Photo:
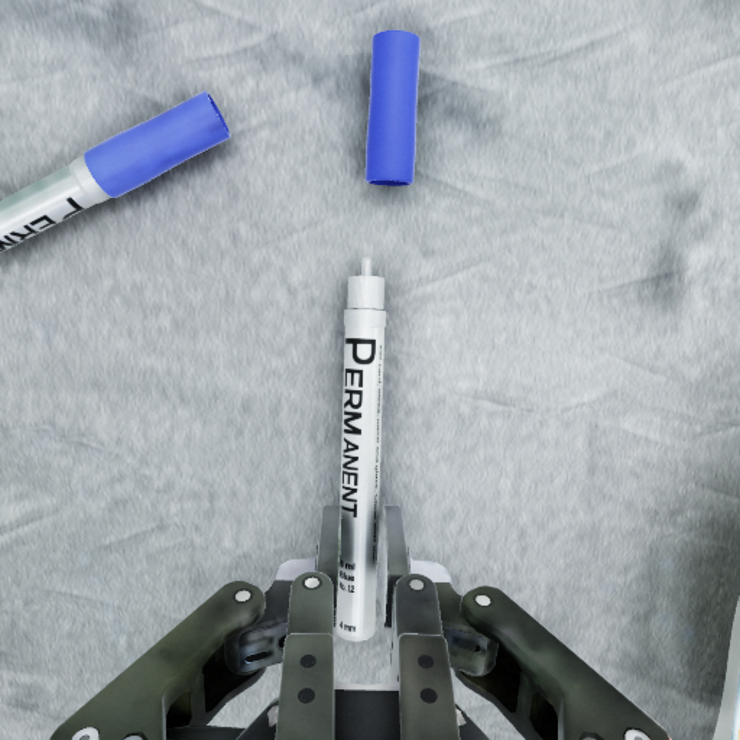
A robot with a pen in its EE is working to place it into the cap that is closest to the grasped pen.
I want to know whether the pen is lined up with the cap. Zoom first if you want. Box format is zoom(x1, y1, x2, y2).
zoom(280, 110, 550, 380)
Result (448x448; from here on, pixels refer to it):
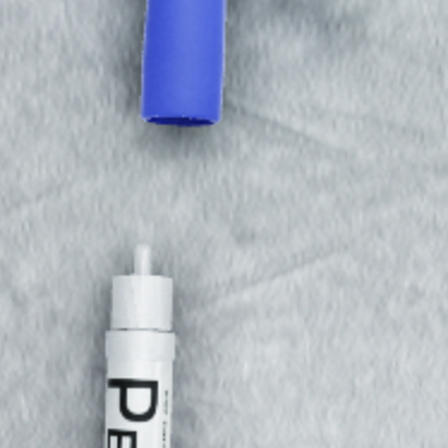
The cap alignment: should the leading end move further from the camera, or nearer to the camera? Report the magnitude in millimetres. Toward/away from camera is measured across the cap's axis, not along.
Unclear from this view: probably between 14.0 mm nearer and 2.0 mm further. I'd look again from closer, or from another side.
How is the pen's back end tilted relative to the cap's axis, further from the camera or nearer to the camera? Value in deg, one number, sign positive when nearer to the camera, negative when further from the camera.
9
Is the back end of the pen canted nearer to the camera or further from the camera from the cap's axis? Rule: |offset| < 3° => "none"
nearer
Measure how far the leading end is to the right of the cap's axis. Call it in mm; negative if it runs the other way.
-6.5
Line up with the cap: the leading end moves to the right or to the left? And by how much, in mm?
right, 6.5 mm
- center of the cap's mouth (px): (180, 121)
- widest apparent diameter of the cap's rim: 69 px
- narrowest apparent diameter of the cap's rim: 9 px
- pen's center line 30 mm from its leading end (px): (139, 382)
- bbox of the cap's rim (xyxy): [146, 116, 214, 126]
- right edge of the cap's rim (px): (215, 123)
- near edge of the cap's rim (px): (181, 116)
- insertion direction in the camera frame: [0.05, -0.98, -0.19]
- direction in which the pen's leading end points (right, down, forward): [0.03, -1.00, -0.04]
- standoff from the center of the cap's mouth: 24.9 mm
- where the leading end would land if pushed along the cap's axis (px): (148, 121)
